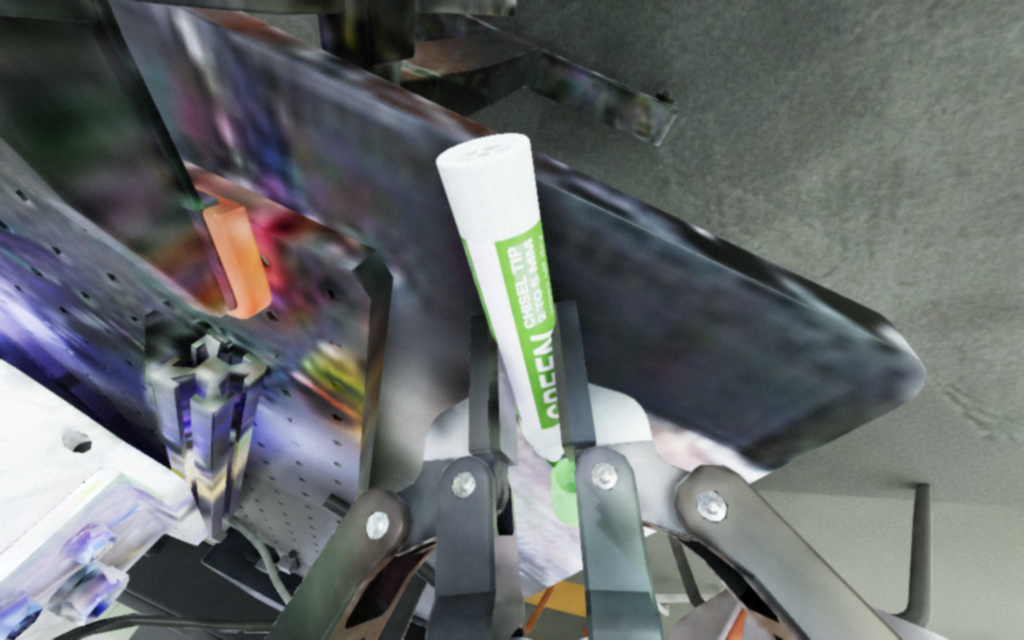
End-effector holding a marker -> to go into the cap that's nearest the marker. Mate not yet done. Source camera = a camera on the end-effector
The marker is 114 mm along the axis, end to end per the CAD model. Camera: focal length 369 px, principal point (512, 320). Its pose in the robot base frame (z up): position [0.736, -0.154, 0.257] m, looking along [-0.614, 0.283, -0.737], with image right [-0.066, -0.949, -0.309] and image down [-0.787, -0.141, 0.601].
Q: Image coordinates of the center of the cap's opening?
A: (572, 476)
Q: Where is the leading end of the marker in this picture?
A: (553, 461)
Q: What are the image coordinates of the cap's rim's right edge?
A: (589, 476)
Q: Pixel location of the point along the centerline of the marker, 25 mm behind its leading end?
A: (544, 423)
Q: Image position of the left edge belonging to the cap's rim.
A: (555, 476)
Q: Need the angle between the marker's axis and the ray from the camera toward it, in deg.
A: 30 degrees
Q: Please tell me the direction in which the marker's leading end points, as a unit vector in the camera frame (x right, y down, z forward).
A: [0.20, 0.76, 0.61]
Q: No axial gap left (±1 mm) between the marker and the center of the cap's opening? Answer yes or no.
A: No
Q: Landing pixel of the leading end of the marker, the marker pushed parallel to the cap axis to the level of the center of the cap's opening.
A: (555, 475)
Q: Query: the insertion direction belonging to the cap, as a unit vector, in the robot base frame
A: [-1.00, -0.06, 0.00]
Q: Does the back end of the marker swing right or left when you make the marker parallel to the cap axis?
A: Right
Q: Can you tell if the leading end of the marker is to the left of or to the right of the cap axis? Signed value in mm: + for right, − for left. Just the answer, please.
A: -6.7
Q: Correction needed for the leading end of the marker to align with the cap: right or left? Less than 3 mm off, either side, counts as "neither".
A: Right
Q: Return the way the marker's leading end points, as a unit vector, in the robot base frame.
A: [-0.99, -0.12, -0.05]
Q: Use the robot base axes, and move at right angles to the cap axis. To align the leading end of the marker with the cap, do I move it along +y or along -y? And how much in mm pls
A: -y, 6.6 mm
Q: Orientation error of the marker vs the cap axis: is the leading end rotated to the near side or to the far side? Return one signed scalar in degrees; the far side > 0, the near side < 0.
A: 2
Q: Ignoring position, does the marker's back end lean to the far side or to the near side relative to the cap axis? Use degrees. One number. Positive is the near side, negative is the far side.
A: 2
